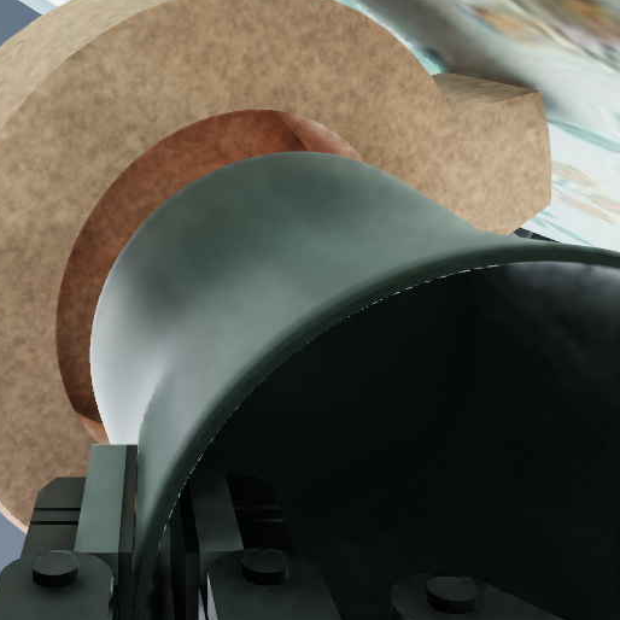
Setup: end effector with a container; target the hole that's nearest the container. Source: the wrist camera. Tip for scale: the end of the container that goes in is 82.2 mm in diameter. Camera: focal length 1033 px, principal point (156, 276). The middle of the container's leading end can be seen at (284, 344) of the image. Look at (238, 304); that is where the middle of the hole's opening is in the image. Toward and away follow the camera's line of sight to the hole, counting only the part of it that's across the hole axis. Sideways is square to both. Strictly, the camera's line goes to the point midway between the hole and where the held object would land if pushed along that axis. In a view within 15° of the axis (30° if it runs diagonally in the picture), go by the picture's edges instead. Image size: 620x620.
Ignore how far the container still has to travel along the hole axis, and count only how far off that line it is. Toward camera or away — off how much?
6 mm away from the camera.
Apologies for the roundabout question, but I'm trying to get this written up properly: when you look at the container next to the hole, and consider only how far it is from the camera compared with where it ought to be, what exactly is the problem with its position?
It's too far from the camera
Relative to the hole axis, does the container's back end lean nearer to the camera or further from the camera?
nearer
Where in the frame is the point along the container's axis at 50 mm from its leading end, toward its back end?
(367, 446)
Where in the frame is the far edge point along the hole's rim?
(357, 381)
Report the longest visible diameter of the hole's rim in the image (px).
392 px
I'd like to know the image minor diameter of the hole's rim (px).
314 px
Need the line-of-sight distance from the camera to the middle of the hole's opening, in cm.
22.6 cm
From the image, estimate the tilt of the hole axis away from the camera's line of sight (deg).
37 deg
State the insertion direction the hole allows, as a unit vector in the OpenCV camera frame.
[-0.44, -0.30, 0.84]
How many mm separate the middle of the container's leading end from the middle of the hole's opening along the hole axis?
14 mm
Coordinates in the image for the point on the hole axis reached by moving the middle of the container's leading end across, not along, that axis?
(272, 326)
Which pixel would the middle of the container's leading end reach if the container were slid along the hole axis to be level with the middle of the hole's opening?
(250, 322)
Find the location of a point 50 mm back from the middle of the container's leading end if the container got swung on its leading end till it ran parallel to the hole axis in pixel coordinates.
(446, 450)
